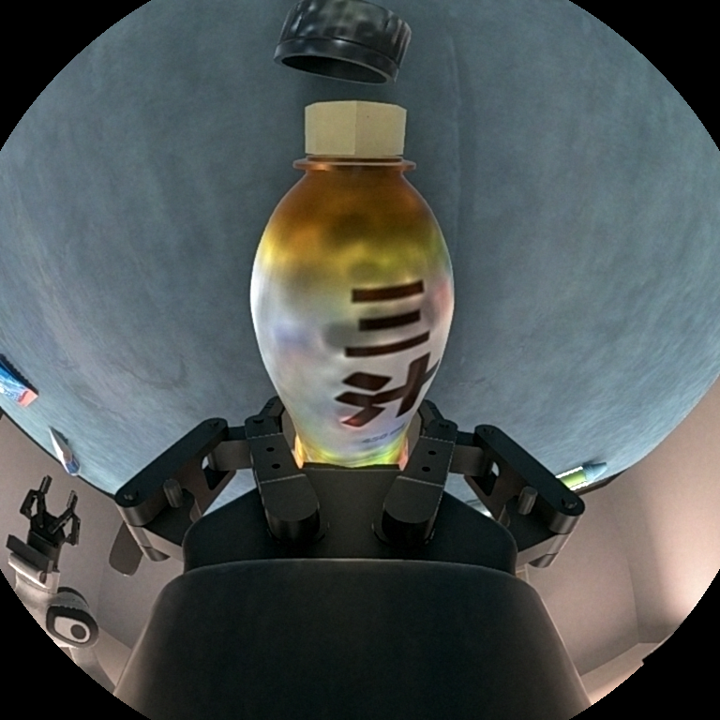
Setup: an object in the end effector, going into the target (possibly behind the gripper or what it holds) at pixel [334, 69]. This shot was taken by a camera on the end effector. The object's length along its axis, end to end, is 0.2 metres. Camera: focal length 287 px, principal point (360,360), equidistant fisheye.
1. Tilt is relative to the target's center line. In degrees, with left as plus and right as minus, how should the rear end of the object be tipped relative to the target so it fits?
+13°
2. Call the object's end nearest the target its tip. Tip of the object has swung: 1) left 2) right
1
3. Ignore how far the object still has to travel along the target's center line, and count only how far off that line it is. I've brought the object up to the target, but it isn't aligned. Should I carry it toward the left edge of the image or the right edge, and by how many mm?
The left edge, 7.8 mm
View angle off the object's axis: 84°
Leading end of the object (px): (355,105)
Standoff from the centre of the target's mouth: 9.1 mm
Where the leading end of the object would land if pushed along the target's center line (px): (365,75)
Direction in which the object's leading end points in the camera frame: [0.03, -0.71, -0.70]
